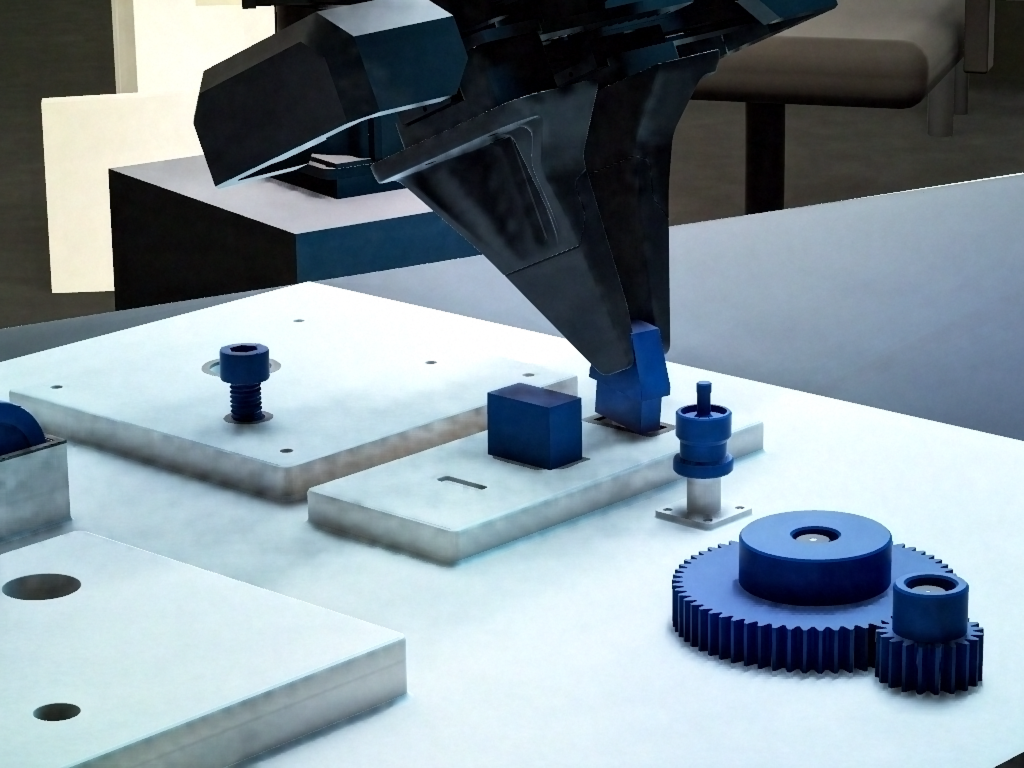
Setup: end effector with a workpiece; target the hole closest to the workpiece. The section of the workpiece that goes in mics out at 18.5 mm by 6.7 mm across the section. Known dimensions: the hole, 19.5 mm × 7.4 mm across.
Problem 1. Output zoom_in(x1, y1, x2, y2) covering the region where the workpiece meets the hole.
zoom_in(550, 300, 720, 470)
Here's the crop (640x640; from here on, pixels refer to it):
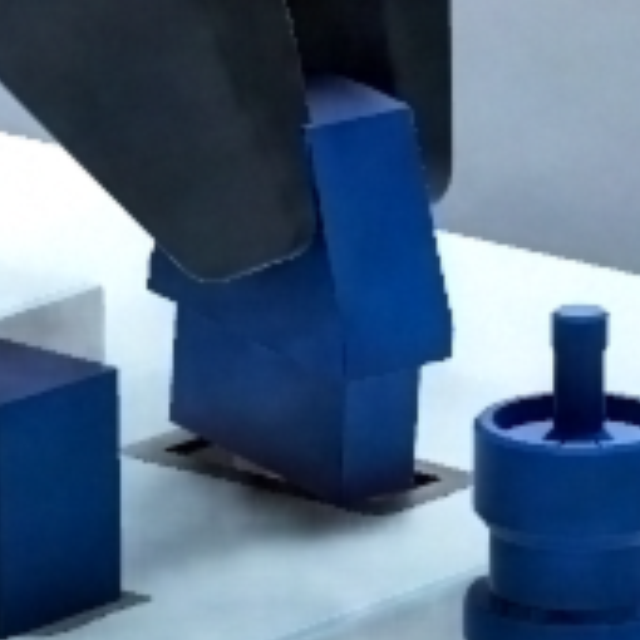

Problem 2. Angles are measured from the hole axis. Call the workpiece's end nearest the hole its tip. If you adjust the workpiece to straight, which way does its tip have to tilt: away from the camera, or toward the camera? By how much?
Toward the camera, 4.2 degrees

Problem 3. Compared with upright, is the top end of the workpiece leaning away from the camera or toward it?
toward

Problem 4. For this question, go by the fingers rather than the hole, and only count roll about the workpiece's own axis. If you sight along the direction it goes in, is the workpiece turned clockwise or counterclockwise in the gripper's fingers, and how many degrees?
Clockwise, 11.0 degrees

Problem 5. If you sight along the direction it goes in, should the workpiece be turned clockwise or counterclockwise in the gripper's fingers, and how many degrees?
Counterclockwise, 11.0 degrees

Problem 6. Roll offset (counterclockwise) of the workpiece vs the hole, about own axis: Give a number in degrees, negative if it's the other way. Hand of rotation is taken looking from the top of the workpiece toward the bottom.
-10.6

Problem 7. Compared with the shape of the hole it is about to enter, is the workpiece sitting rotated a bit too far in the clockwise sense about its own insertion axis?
Yes

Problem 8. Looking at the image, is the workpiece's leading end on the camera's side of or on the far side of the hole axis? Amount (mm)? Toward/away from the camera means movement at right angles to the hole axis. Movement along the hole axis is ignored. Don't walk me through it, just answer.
2.4 mm to the camera's side

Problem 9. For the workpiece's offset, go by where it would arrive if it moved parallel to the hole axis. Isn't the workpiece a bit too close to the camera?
Yes

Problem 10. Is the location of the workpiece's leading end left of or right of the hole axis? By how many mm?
0.9 mm left

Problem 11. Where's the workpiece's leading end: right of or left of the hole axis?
left

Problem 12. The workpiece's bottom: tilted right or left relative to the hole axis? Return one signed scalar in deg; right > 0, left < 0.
-3.5

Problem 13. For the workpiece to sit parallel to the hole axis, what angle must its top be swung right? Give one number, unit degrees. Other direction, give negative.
-3.5
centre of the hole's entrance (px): (302,464)
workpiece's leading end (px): (290,455)
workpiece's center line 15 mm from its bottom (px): (302,248)
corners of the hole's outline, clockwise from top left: (159,450), (229,426), (447,478), (377,503)
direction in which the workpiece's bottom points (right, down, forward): [-0.04, 0.94, 0.35]
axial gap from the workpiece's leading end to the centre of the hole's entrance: 1.4 mm
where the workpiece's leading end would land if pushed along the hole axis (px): (290,474)
